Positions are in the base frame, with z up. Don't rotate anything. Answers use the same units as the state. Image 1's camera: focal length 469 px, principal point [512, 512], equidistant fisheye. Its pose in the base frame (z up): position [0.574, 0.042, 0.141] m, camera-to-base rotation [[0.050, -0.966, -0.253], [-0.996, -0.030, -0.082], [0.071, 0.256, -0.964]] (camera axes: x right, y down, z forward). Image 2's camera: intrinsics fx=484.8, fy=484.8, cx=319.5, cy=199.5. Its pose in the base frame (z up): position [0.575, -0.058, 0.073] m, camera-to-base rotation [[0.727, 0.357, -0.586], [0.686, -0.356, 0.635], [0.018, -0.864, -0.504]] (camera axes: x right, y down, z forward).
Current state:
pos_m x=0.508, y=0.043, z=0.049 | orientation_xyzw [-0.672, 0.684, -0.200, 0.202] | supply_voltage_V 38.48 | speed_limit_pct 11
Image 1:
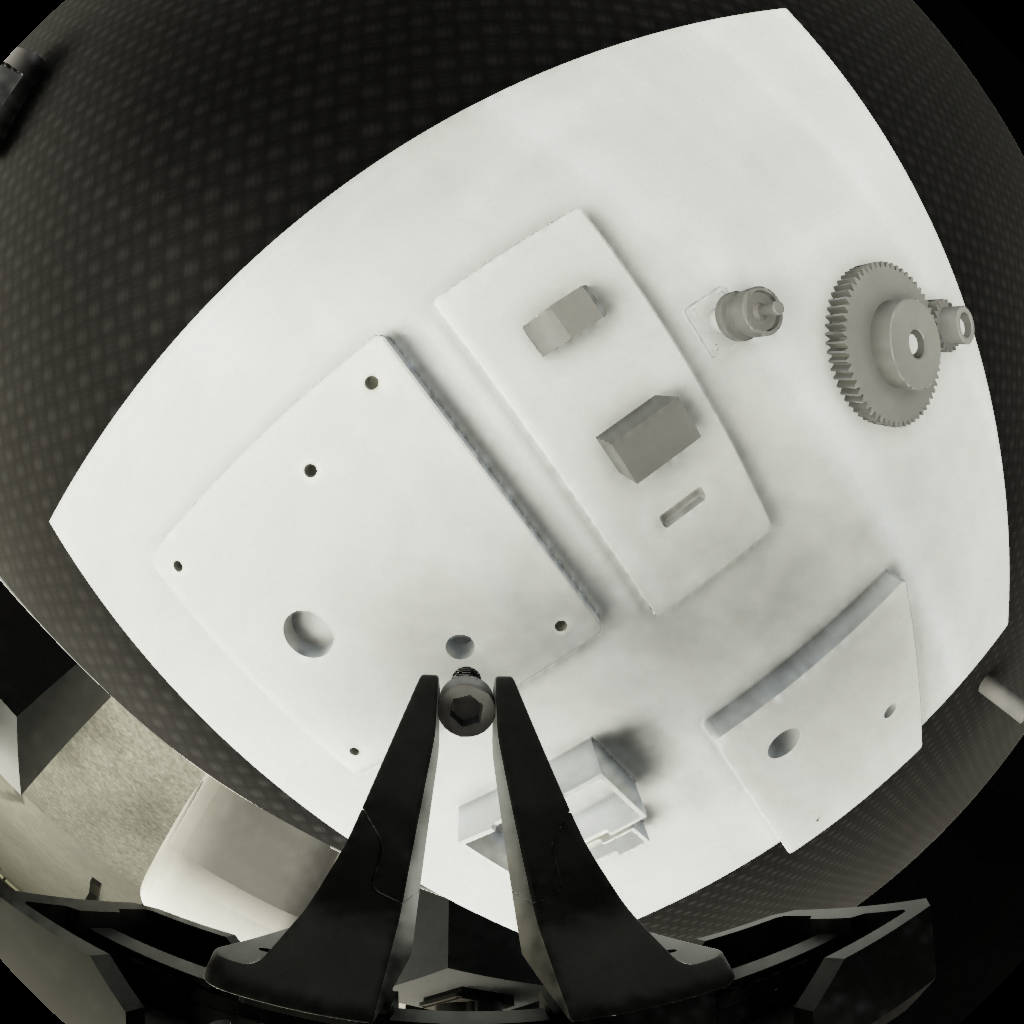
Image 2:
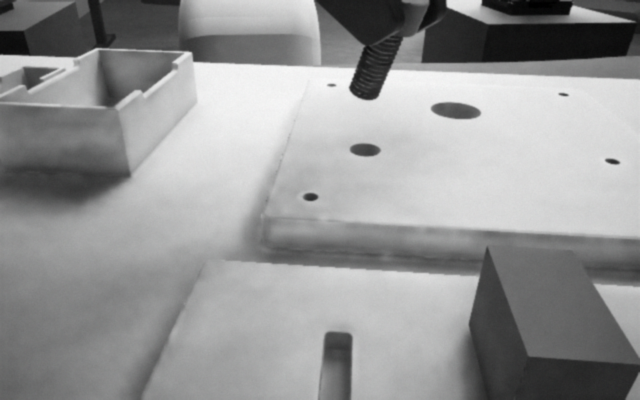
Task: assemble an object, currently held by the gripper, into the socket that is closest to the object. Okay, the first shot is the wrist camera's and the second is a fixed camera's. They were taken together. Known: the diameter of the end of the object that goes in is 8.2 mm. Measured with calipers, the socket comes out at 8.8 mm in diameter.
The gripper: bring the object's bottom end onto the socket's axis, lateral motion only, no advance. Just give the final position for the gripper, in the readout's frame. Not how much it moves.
x=0.508, y=0.045, z=0.049

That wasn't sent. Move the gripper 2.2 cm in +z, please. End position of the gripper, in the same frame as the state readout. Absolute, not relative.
x=0.508, y=0.043, z=0.071
